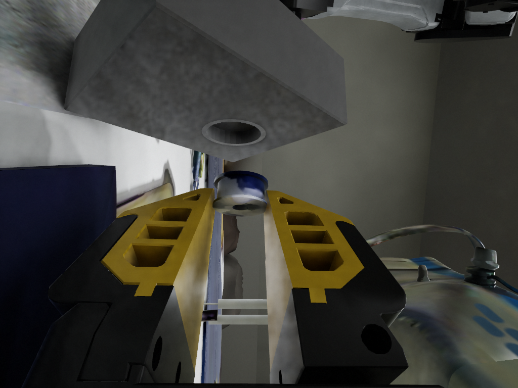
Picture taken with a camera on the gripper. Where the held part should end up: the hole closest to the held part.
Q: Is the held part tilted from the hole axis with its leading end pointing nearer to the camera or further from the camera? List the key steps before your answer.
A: If it were straight, the held part would be seen about 75° from end-on
It's seen about 65° from end-on
Its back end leans 75 - 65 = 10° nearer to the camera, so its leading end points further from the camera
Final answer: Further
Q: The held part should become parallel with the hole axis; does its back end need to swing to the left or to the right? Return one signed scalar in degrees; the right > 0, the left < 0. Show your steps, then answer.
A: Leading end at (241, 182)
10 mm back along its center line: (240, 205)
If it were straight, that would be at (240, 206)
The difference has a component of 0.5 px to the left
At about 2.51 px/mm, that's 0.5 / 2.51 = 0.2 mm
Its back end leans asin(0.2 / 10) = 1° that way, so its leading end points to the right
Final answer: 1
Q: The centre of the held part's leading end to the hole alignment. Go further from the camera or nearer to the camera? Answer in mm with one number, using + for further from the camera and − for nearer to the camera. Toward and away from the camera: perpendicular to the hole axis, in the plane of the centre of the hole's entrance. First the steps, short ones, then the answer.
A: Leading end at (241, 182), hole at (234, 133)
Gap along the axis ≈ 23.5 mm
Pushed straight in, it lands at (242, 129)
Its miss has a component of 4.6 px nearer to the camera
Scale that way ≈ 0.96 px/mm
Offset = 4.6 / 0.96 = 4.8 mm
Final answer: 4.8
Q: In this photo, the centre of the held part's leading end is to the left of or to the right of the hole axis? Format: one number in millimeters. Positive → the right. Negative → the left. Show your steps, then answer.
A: Leading end at (241, 182), hole at (234, 133)
Gap along the axis ≈ 23.5 mm
Pushed straight in, it lands at (242, 129)
Its miss has a component of 8.5 px to the right
Scale that way ≈ 2.32 px/mm
Offset = 8.5 / 2.32 = 3.7 mm
Final answer: 3.7
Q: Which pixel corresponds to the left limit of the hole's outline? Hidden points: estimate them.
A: (206, 132)
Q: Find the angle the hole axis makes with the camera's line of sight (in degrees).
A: 66
